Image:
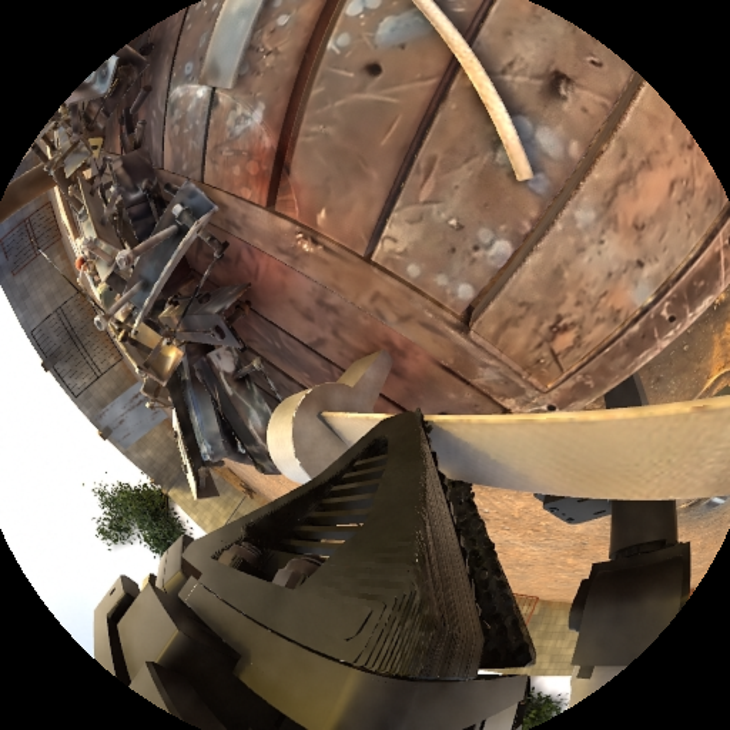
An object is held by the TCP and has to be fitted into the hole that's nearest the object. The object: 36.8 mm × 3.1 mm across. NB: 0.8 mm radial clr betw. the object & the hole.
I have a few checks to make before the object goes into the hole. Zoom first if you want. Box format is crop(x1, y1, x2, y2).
crop(300, 270, 610, 580)
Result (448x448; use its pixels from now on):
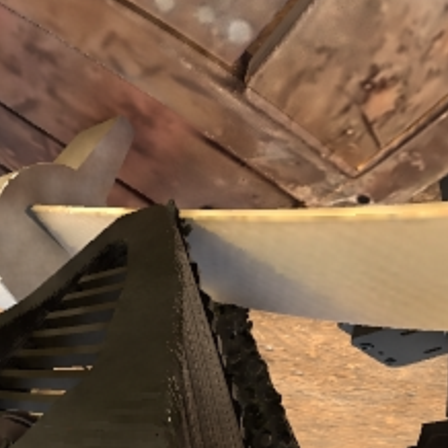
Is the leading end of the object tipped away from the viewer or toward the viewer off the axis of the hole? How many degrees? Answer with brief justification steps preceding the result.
If it were straight, the object would be seen about 36° from end-on
It's seen about 30° from end-on
Its back end leans 36 - 30 = 6° toward the viewer, so its leading end points away from the viewer
Final answer: 6 deg away
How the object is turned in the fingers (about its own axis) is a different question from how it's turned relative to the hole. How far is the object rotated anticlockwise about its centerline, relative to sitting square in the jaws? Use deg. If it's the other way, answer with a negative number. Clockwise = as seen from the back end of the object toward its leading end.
1
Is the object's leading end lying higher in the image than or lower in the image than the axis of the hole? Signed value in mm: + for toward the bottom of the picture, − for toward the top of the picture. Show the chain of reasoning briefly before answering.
Leading end at (60, 239), hole at (59, 238)
Gap along the axis ≈ 1.2 mm
Pushed straight in, it lands at (58, 239)
Its miss has a component of 1.2 px toward the bottom of the picture
Scale that way ≈ 2.47 px/mm
Offset = 1.2 / 2.47 = 0.5 mm
Final answer: 0.5
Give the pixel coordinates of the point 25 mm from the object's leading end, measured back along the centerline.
(96, 246)
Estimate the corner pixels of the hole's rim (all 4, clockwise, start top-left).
(30, 202), (91, 262), (87, 271), (23, 211)
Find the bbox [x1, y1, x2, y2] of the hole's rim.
[23, 202, 91, 271]
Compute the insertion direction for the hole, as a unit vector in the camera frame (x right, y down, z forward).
[-0.65, 0.27, 0.71]
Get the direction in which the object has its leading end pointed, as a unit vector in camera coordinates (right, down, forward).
[-0.57, 0.12, 0.81]
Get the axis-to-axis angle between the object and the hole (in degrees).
11
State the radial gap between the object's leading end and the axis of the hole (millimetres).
0.7
